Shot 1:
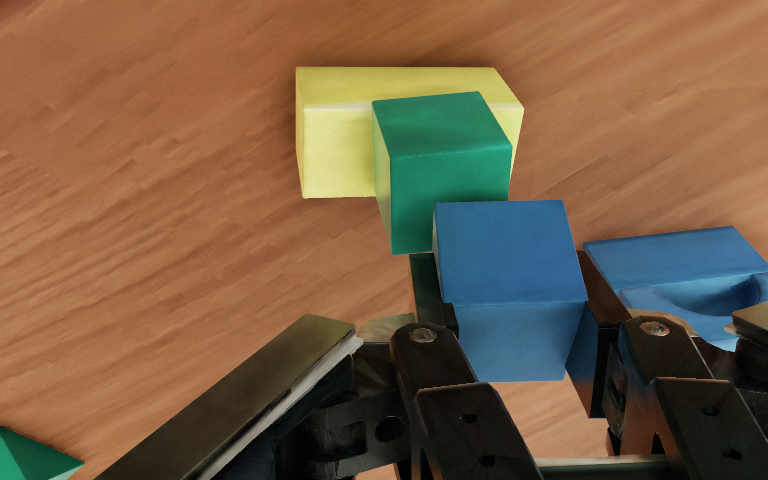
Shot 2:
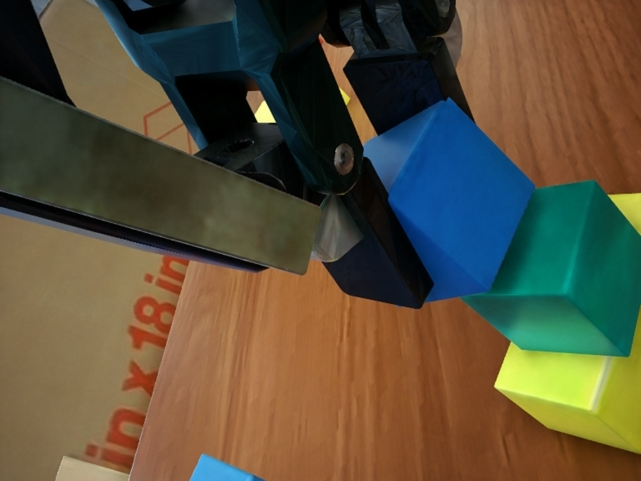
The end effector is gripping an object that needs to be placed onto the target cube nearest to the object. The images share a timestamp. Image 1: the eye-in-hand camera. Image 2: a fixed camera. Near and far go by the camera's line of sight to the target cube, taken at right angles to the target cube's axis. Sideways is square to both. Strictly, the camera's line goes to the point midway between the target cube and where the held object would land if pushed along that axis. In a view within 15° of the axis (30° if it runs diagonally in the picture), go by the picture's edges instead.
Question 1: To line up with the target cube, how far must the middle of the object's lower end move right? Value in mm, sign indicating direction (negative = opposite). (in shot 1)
-5.1
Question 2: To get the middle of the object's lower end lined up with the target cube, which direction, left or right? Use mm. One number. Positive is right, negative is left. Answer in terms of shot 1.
-5.1
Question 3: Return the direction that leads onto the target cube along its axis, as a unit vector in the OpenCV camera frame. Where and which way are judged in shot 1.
[-0.16, -0.59, 0.79]
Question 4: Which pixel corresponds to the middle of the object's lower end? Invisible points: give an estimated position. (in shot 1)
(492, 244)
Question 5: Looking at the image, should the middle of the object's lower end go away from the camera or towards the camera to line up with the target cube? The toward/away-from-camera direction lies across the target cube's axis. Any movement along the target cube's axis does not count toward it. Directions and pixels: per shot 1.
towards
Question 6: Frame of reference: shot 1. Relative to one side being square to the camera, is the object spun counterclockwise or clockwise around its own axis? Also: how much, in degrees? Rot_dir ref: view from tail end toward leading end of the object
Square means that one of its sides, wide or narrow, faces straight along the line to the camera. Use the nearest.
11° clockwise
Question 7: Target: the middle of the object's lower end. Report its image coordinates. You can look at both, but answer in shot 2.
(465, 249)
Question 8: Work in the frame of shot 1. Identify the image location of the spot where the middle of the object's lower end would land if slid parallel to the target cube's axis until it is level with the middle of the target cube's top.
(482, 222)
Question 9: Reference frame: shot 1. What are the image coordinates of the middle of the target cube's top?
(450, 203)
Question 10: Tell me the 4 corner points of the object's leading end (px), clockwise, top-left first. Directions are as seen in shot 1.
(433, 201), (563, 198), (544, 282), (429, 285)
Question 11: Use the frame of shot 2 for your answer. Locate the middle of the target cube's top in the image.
(521, 238)
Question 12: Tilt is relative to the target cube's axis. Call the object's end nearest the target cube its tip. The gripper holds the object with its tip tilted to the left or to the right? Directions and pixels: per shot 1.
The tip is tilted to the right.
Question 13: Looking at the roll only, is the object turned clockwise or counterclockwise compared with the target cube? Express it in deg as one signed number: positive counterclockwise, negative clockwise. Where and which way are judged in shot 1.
1
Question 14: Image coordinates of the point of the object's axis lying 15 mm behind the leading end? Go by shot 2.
(419, 207)
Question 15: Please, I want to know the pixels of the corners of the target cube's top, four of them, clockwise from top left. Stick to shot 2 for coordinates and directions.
(487, 193), (596, 177), (565, 294), (453, 295)
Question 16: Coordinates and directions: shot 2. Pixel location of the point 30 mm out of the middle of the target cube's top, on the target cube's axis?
(444, 161)
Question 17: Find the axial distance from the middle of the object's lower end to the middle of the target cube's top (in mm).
9.2
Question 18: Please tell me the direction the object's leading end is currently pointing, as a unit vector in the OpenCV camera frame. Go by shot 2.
[0.73, 0.62, 0.29]
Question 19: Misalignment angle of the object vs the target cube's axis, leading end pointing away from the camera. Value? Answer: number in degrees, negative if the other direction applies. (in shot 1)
-7
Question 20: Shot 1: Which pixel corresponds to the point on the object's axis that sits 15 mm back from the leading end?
(500, 294)
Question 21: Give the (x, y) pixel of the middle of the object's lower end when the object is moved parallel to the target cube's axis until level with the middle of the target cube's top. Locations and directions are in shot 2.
(488, 270)
